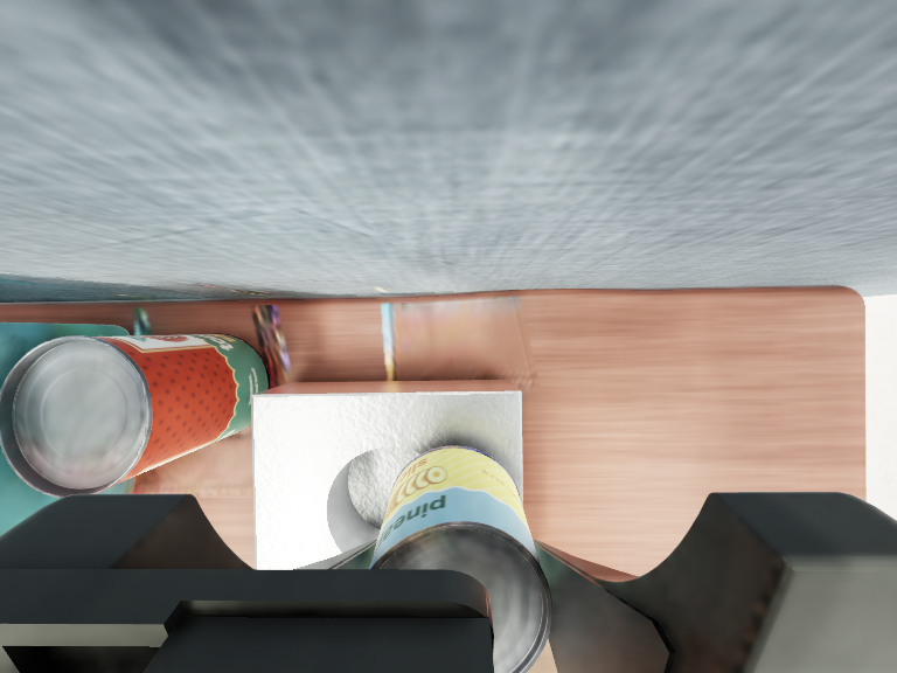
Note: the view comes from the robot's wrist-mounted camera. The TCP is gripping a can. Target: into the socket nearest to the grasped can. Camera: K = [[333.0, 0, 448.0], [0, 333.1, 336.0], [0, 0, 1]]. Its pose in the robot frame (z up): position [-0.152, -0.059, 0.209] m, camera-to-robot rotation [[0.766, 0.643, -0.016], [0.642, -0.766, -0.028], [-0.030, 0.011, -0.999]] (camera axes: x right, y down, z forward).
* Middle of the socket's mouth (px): [389, 510]
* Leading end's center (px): [454, 507]
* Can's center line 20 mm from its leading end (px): [454, 537]
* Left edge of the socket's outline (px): [327, 496]
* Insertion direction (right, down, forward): [0.03, -0.01, 1.00]
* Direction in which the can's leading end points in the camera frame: [0.02, -0.14, 0.99]
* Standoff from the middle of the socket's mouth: 5.1 mm
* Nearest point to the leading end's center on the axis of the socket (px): [387, 516]
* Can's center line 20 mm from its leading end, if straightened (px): [454, 532]
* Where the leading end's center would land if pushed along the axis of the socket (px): [454, 502]

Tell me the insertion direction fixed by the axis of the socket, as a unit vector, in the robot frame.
[0.00, 0.00, -1.00]

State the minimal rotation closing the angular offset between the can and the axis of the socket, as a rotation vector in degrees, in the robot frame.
[-5, -5, 0]

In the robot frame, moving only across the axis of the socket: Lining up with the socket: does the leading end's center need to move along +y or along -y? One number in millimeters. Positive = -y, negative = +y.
25.0

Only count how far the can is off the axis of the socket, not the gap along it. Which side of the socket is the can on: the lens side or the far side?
the lens side

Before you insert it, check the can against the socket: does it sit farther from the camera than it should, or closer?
Closer

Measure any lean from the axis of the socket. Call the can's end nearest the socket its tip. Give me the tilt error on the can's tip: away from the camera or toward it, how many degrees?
Toward the camera, 7°

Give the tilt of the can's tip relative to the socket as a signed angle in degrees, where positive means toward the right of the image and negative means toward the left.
-2°

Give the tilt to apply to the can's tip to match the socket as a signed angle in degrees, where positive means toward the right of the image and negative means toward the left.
+2°
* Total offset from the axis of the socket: 33.5 mm
